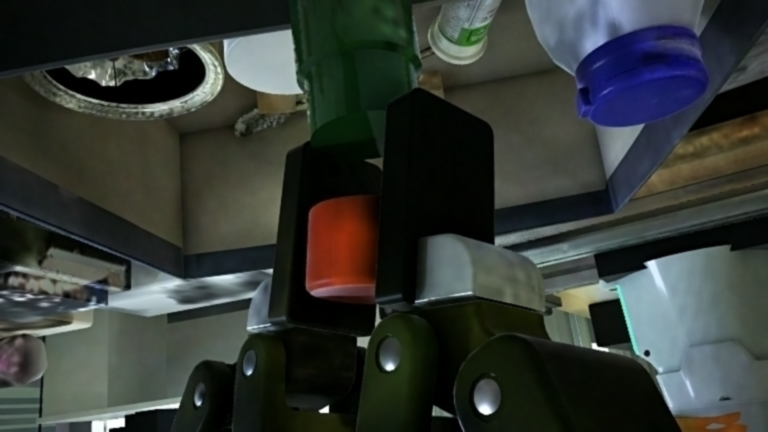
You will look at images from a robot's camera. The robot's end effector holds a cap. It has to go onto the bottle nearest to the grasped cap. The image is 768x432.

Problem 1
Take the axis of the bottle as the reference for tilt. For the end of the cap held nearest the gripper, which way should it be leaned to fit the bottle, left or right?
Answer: right
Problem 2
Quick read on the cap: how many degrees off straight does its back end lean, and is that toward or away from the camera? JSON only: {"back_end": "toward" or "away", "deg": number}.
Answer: {"back_end": "away", "deg": 2}
